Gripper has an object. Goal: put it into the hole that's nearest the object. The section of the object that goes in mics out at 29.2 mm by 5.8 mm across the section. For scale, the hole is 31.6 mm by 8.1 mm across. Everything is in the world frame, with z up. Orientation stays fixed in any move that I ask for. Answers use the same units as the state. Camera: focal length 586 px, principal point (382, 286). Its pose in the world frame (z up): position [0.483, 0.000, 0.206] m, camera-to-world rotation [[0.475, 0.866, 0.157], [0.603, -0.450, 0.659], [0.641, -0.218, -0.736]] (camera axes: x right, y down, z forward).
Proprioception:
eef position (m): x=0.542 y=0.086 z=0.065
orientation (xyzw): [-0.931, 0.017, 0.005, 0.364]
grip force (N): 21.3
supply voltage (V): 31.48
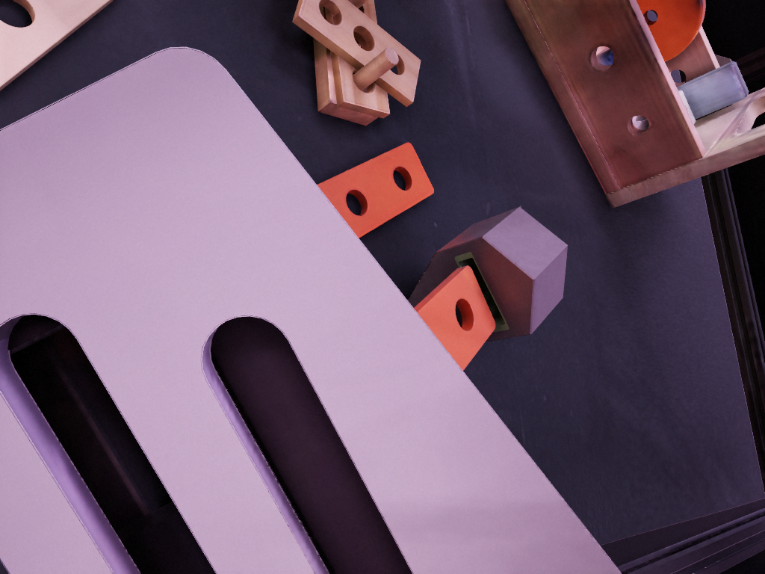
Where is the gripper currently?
x=0.542 y=0.086 z=0.065
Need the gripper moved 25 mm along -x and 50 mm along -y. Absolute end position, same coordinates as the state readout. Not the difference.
x=0.517 y=0.036 z=0.065
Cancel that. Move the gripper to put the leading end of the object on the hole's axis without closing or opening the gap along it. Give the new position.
x=0.543 y=0.086 z=0.063
